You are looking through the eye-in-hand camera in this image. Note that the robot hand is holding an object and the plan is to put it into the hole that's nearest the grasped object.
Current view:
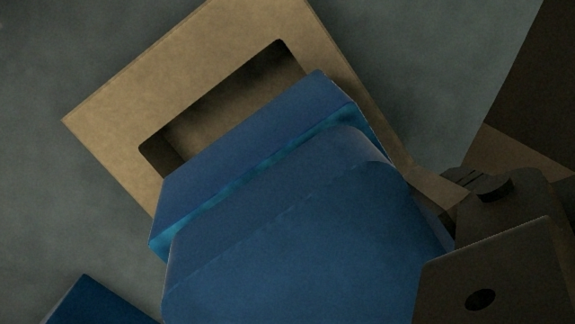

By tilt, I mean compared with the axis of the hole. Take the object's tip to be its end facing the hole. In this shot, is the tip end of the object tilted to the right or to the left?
It's tilted to the left.
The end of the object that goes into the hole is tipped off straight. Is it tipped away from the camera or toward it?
toward
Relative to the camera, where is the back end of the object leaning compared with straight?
Away from the camera
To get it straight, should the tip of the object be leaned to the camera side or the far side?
Lean it 4.1° to the far side.
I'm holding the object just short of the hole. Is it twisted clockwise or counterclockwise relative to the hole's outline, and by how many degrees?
Clockwise, 1.7 degrees.
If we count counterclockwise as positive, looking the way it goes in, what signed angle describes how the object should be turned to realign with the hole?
1.7°
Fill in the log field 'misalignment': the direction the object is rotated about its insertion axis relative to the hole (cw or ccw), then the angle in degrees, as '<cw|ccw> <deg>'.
cw 1.7
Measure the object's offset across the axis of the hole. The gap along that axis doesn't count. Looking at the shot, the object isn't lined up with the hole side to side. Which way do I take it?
Left
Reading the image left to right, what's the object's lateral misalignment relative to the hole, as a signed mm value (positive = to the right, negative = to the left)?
+11.2 mm
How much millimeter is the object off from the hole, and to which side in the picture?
11.2 mm to the right
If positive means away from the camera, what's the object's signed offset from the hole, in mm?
+7.5 mm
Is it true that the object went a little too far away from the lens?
Yes
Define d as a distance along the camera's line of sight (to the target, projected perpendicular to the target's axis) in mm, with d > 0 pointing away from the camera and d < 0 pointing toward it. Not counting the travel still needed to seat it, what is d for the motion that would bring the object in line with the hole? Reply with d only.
-7.5
